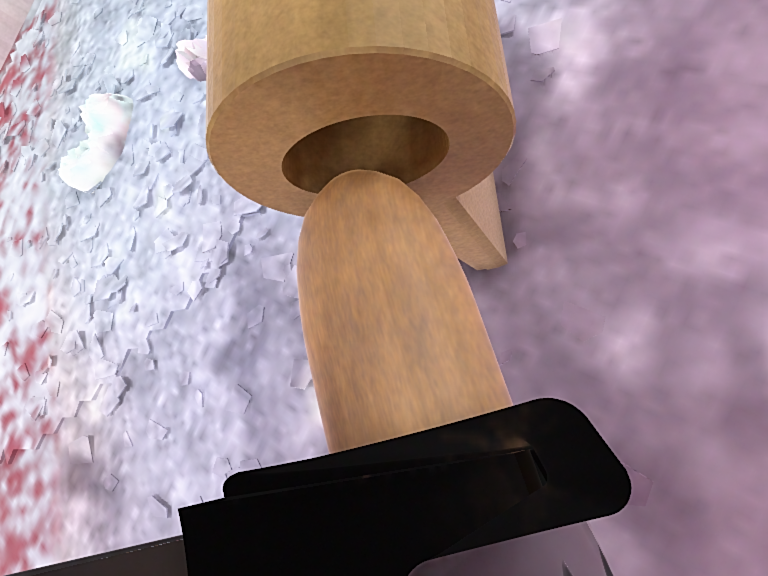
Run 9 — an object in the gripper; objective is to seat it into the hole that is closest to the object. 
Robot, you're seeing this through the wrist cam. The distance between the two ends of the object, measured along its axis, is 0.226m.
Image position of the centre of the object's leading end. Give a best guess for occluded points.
[347, 180]
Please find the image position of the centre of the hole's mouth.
[364, 161]
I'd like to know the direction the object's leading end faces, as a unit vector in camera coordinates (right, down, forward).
[-0.27, -0.90, 0.34]
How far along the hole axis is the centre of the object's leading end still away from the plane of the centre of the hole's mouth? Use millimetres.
2 mm
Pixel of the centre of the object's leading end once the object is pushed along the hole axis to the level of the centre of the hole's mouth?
[346, 168]
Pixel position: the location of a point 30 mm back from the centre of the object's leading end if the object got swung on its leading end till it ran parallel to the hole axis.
[358, 341]
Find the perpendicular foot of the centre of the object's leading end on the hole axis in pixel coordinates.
[365, 173]
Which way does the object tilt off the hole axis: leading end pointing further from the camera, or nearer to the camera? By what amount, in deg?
Further, 6 deg
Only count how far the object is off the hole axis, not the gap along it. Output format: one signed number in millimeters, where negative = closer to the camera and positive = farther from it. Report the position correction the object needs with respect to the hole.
-2
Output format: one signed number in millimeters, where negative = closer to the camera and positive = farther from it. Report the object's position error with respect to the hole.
2
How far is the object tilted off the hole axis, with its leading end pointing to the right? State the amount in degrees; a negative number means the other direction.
-11
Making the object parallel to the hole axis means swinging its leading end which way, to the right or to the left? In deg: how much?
Right, 11 deg
